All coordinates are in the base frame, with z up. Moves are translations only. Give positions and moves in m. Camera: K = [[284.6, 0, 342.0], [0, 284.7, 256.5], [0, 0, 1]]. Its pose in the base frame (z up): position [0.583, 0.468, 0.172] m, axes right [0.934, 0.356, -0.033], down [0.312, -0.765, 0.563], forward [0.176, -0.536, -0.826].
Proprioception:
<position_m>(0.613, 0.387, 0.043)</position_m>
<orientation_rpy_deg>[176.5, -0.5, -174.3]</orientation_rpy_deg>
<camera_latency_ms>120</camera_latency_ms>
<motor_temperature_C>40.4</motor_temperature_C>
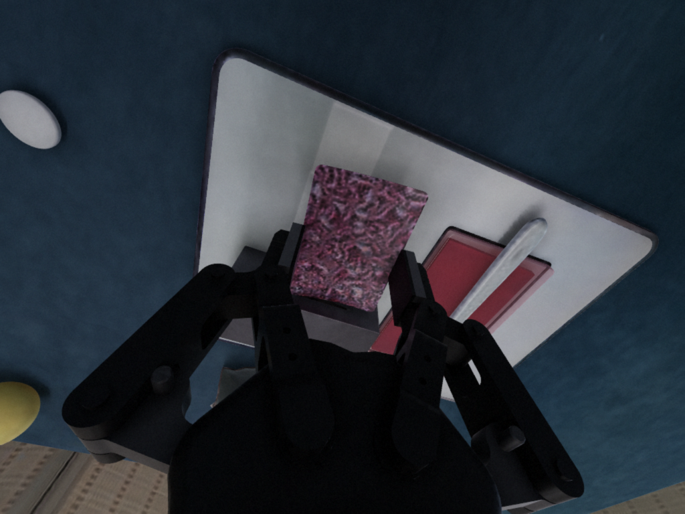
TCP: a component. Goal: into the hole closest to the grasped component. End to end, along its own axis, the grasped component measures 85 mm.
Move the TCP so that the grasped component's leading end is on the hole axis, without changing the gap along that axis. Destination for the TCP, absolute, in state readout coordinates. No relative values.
(0.596, 0.387, 0.040)
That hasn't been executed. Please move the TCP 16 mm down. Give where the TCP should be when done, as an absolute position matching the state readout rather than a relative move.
(0.613, 0.387, 0.027)
